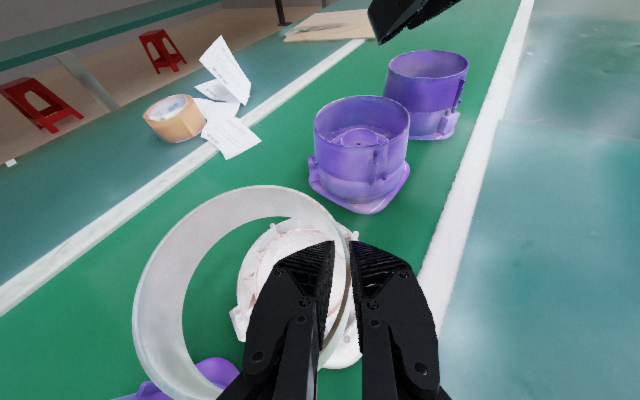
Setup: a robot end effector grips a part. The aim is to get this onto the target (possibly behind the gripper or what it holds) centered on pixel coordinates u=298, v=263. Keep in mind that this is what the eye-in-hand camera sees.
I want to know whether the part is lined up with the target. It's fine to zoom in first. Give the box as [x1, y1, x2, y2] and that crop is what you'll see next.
[100, 140, 360, 400]
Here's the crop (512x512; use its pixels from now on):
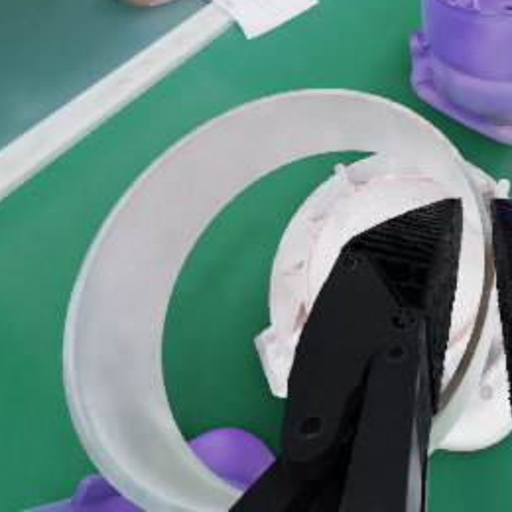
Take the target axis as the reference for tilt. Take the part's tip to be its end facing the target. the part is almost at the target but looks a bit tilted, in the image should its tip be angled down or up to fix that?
its tip should be angled down.
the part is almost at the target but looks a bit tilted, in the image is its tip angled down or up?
its tip is angled up.
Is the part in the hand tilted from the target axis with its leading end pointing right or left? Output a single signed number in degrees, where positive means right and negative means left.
-4.6
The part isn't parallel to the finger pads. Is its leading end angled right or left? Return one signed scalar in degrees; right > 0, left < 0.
-4.7
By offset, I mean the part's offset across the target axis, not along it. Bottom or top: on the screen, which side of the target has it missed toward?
bottom
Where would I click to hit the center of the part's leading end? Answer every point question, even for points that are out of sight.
(328, 287)
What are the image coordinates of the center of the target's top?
(390, 243)
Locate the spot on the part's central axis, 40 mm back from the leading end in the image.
(296, 255)
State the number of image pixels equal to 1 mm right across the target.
2.2
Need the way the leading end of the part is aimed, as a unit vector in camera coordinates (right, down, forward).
[0.04, 0.58, 0.81]
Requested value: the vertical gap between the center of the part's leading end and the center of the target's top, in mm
17 mm
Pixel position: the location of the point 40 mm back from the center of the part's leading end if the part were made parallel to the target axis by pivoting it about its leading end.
(287, 249)
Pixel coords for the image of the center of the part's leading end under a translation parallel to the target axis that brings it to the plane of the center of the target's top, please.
(341, 299)
